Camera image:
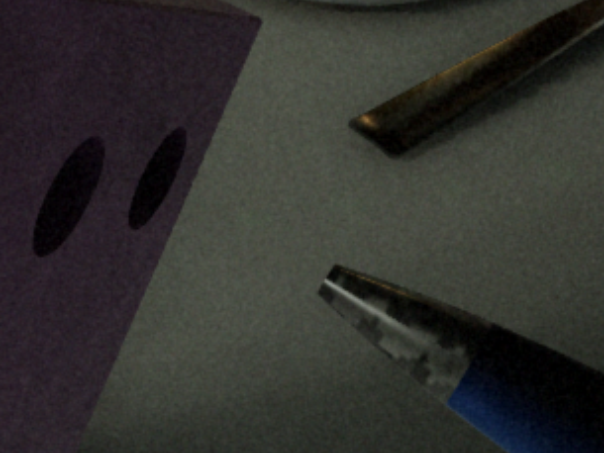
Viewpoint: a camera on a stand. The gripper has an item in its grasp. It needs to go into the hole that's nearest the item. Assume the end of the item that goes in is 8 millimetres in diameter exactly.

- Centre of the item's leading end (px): (326, 279)
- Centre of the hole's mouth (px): (69, 196)
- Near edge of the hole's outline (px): (49, 187)
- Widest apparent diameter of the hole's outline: 134 px
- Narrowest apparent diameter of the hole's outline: 42 px
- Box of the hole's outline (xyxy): [32, 136, 104, 257]
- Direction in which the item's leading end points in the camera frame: [-0.83, -0.49, 0.26]
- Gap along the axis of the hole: 27 mm
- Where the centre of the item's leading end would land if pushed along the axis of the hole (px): (75, 152)
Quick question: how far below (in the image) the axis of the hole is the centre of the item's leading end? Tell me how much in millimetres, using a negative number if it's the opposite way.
-4
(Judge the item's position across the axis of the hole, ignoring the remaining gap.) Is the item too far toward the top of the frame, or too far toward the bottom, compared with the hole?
Too far toward the top
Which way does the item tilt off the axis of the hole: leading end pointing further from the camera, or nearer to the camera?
Nearer
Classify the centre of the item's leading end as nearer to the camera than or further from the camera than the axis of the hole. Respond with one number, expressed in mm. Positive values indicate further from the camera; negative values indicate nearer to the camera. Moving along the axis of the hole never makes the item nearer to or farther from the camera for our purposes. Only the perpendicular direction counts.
-5
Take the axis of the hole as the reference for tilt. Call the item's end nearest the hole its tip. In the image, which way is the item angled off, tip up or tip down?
Tip up
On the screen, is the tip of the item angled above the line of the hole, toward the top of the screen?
Yes
